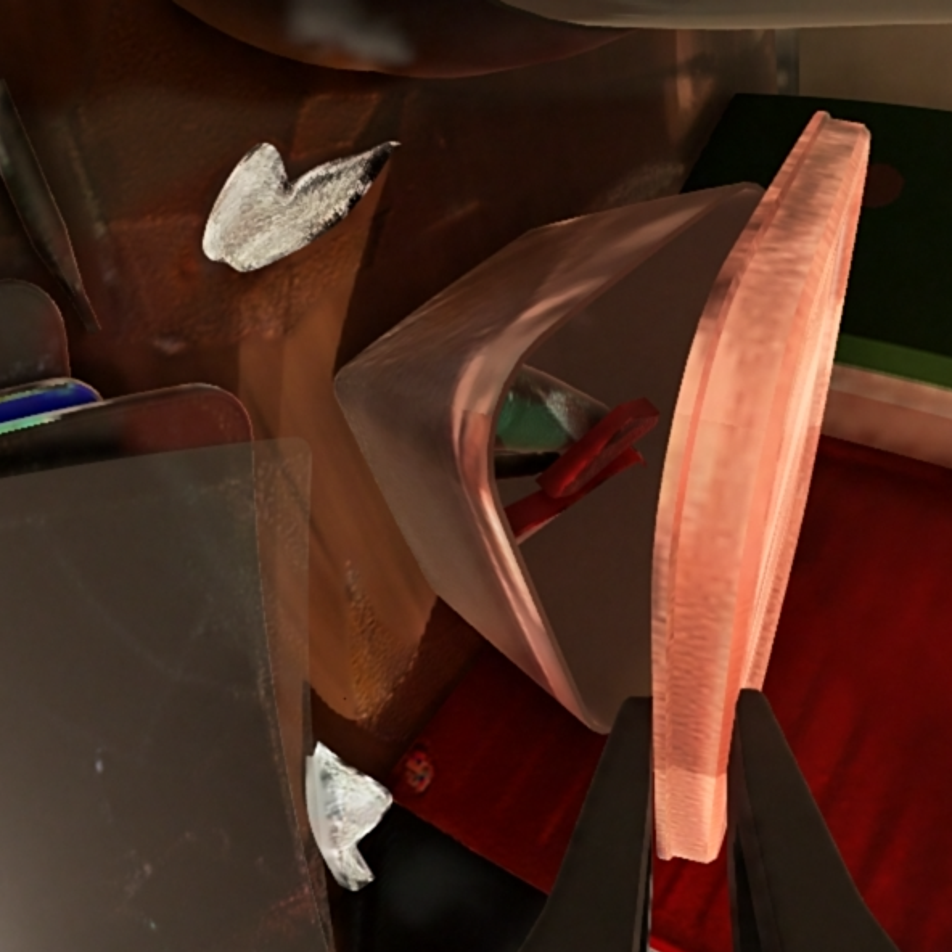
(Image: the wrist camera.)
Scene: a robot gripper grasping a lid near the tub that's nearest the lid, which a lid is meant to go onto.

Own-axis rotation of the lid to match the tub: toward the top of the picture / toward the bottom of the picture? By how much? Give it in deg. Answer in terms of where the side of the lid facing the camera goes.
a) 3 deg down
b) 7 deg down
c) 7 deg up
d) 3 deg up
a

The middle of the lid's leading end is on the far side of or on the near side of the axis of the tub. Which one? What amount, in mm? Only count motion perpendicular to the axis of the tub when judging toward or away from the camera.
27.9 mm to the near side

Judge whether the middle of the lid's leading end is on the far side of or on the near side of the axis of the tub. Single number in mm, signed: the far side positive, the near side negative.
-27.9

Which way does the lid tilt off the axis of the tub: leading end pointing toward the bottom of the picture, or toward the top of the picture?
down

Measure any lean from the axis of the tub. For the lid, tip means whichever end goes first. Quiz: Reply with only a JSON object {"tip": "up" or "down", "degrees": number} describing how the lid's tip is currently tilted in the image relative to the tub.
{"tip": "down", "degrees": 4}

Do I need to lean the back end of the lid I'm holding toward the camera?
Yes.

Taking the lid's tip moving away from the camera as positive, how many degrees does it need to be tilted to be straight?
17°
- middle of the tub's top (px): (686, 458)
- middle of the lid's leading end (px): (746, 473)
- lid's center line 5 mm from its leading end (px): (775, 479)
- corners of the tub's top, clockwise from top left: (452, 407), (775, 156), (795, 485), (604, 767)
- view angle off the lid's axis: 84 deg
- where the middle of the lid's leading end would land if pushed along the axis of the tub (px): (616, 439)
